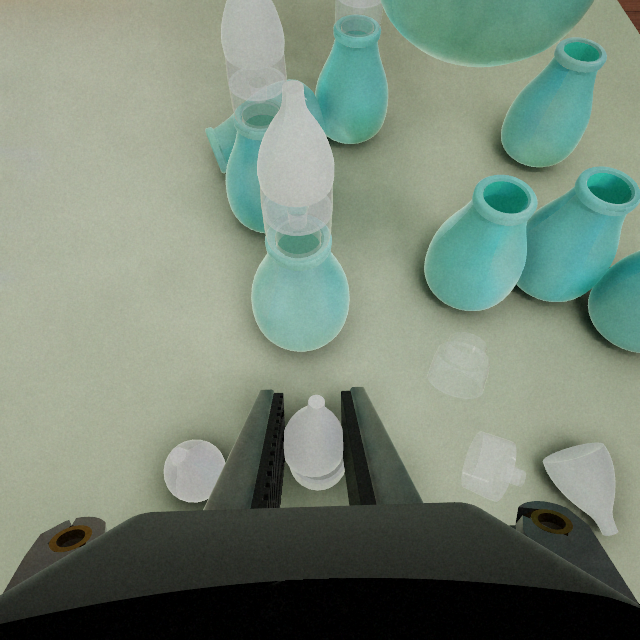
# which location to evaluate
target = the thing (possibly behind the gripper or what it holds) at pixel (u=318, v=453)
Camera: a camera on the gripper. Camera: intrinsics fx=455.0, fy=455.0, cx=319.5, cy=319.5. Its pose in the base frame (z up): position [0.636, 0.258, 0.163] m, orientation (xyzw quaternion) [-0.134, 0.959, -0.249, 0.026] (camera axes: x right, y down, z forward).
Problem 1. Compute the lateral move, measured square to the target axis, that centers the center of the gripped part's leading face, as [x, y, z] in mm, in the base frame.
[-1.8, 0.0, 0.0]
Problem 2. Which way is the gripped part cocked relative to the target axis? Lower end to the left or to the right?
Left
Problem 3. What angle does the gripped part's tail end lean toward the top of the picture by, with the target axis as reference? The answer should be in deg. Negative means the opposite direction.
15
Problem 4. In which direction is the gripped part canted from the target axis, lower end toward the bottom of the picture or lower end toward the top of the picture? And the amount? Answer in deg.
Down, 15°
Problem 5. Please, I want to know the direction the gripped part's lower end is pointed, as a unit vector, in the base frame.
[-0.04, 0.26, -0.96]
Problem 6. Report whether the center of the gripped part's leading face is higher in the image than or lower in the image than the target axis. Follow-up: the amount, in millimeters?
Higher, 0.5 mm
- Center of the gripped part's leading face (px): (313, 448)
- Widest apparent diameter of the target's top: 60 px
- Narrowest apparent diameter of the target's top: 58 px
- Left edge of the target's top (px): (288, 452)
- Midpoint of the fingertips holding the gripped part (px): (313, 423)
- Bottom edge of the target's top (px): (318, 484)
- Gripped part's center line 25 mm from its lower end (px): (316, 403)
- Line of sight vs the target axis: 13°
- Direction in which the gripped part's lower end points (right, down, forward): [-0.05, 0.70, 0.71]
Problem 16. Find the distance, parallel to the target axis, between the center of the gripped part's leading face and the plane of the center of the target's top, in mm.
Hard to tell when looking along the axis: roughly 3 to 19 mm. A look from the side would help.
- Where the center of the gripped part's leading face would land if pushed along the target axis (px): (313, 451)
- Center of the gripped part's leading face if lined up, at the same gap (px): (318, 449)
